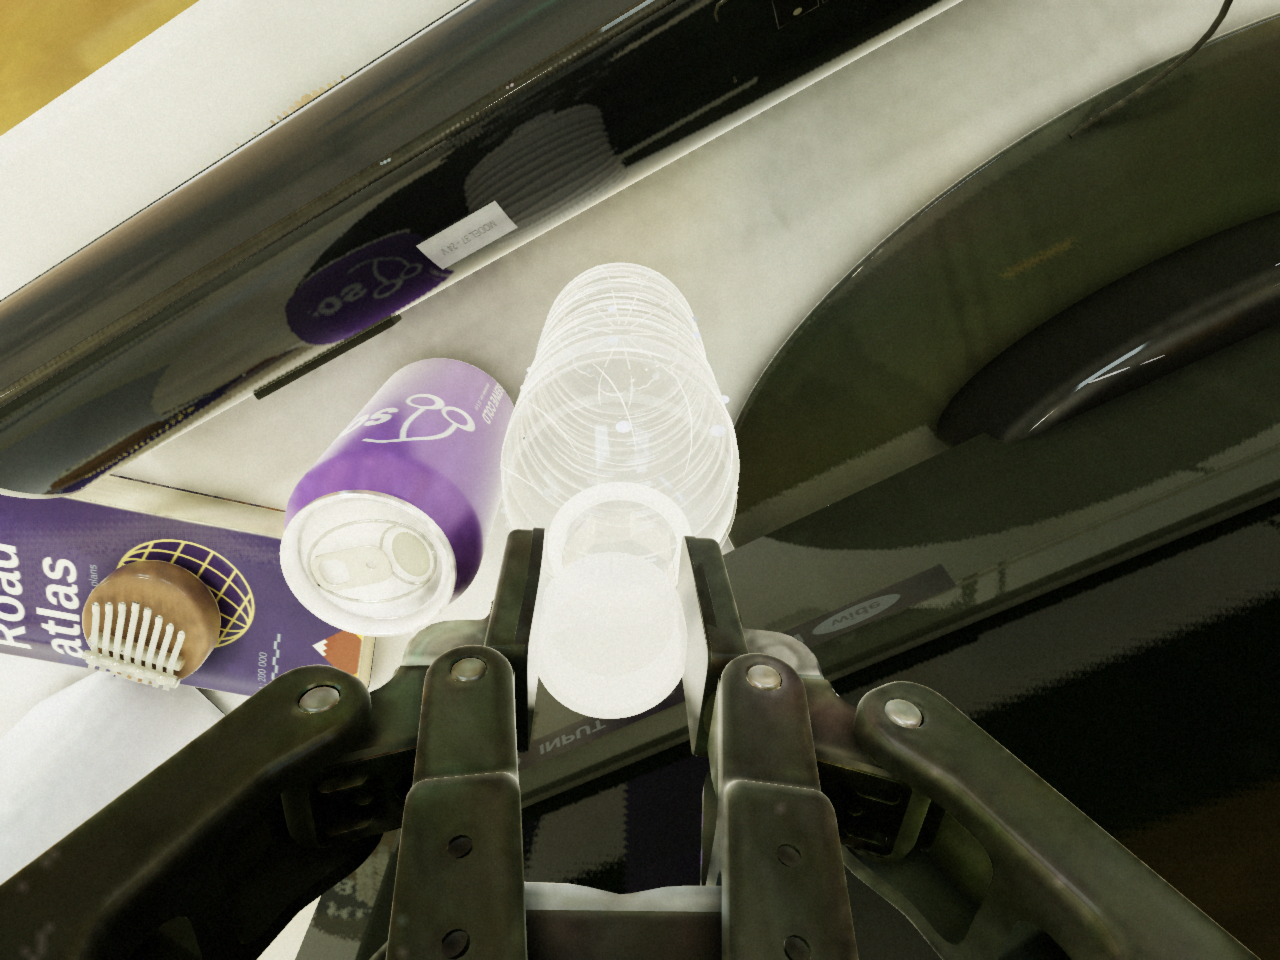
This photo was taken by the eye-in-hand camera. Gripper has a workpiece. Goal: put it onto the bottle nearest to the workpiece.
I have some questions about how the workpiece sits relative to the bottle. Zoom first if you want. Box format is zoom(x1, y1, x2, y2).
zoom(500, 490, 720, 710)
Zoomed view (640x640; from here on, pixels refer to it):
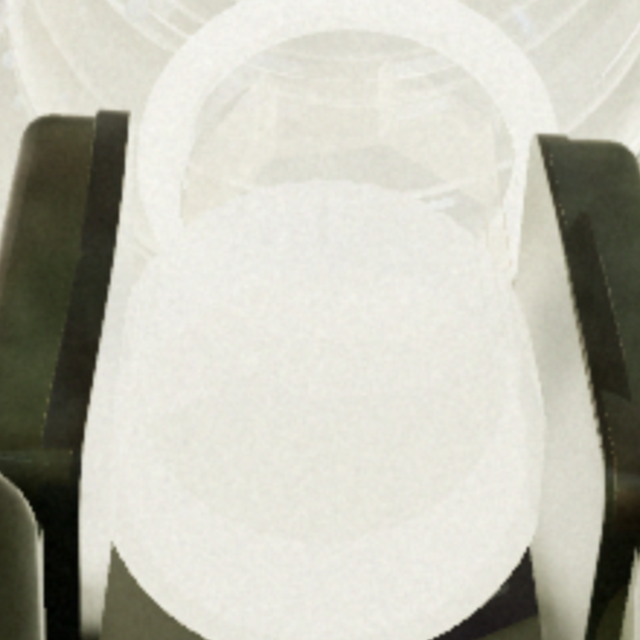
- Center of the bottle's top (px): (351, 268)
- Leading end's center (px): (322, 376)
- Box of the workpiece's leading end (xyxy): [109, 177, 532, 564]
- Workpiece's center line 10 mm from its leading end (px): (324, 447)
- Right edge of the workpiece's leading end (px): (533, 375)
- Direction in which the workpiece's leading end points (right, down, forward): [-0.05, -0.27, 0.96]
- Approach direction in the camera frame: [-0.02, -0.46, 0.89]
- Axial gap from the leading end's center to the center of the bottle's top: 5.6 mm
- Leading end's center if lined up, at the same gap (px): (351, 317)
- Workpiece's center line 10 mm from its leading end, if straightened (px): (320, 474)
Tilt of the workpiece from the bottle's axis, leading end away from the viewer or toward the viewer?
Away
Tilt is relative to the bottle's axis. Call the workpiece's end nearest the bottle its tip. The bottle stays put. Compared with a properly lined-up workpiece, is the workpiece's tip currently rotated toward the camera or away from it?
The tip is rotated 12° away from the camera.
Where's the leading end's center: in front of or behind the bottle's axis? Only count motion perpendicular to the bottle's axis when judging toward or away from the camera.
Behind
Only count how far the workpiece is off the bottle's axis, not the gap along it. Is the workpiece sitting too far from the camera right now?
Yes
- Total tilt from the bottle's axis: 12°
